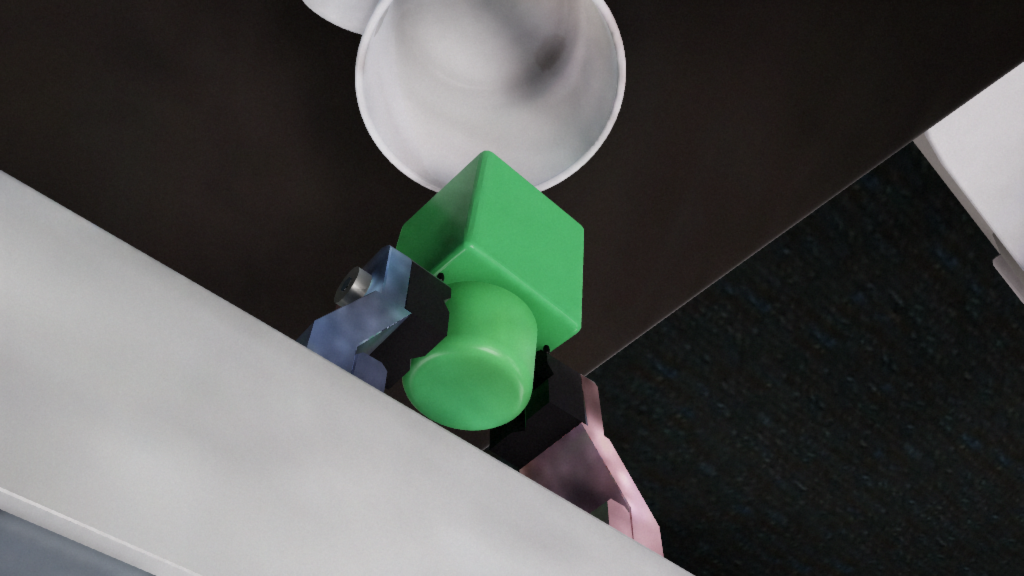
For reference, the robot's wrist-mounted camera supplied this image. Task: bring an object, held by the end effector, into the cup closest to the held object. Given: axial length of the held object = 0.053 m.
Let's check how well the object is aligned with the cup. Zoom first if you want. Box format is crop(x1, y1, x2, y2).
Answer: crop(200, 0, 730, 530)
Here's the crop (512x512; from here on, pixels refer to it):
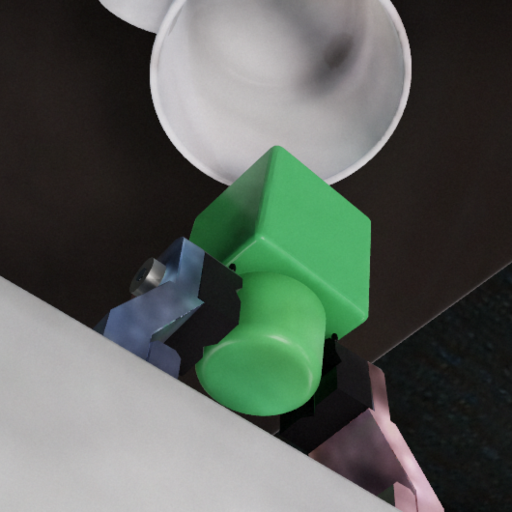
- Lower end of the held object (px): (282, 219)
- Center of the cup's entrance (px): (281, 81)
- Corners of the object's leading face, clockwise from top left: (192, 218), (276, 139), (374, 220), (288, 288)
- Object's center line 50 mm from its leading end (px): (258, 368)
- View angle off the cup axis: 23 degrees
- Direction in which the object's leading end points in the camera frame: [0.08, -0.64, 0.76]
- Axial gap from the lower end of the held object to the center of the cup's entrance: 18.6 mm
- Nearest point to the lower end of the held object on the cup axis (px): (283, 115)
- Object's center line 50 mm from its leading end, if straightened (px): (290, 356)
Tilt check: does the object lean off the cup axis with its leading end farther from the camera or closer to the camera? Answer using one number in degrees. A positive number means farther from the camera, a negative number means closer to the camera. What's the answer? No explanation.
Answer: -4
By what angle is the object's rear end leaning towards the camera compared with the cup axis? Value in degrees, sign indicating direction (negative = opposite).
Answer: -4
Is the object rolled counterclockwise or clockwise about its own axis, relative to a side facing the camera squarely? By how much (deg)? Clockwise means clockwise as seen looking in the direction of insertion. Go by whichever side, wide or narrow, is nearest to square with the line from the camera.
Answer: Clockwise, 34 degrees
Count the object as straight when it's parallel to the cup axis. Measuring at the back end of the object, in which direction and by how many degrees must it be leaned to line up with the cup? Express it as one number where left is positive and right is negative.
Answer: -8°
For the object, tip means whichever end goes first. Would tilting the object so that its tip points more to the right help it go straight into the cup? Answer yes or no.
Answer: no
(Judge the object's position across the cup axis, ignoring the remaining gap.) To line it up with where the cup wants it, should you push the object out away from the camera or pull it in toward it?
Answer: Pull in
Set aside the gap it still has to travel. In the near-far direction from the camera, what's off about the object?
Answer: It's too far from the camera.
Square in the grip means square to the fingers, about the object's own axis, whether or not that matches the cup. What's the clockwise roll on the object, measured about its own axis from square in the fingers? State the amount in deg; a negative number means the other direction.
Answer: 1
